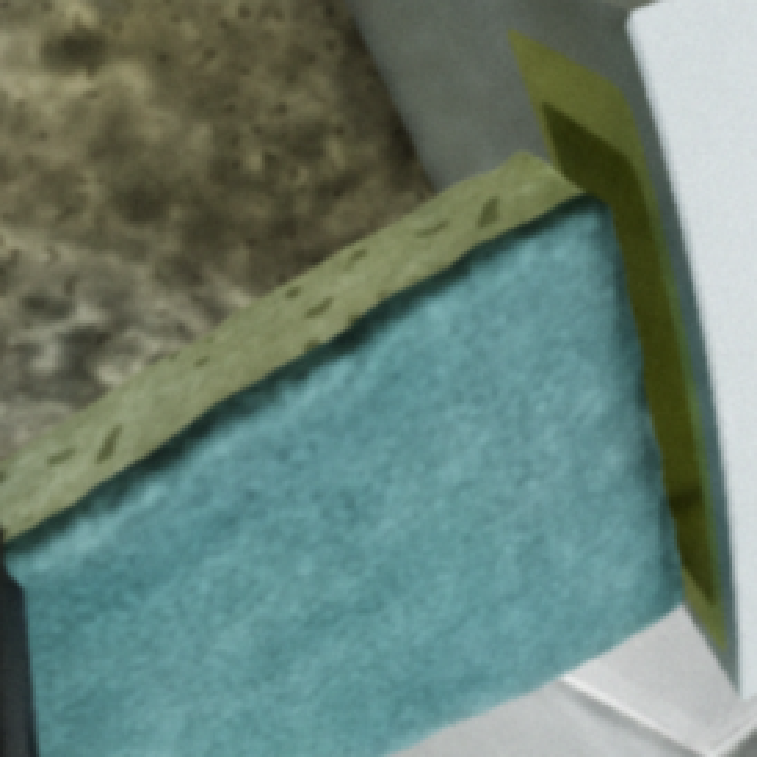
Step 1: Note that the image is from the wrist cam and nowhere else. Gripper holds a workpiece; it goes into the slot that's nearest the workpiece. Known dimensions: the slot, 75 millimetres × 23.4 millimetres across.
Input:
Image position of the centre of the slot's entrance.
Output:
[647, 378]
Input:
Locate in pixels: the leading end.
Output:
[631, 393]
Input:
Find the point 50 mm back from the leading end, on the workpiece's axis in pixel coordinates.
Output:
[309, 576]
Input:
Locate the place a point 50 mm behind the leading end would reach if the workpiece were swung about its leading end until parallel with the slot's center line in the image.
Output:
[301, 557]
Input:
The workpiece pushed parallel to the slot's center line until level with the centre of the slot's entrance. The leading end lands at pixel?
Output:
[643, 387]
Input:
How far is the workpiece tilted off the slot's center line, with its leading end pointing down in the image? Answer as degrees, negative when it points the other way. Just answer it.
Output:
-3
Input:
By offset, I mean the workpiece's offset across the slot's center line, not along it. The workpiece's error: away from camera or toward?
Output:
Away from the camera.
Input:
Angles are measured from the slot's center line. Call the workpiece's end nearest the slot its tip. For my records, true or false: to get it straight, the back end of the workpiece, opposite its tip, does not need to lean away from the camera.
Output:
False
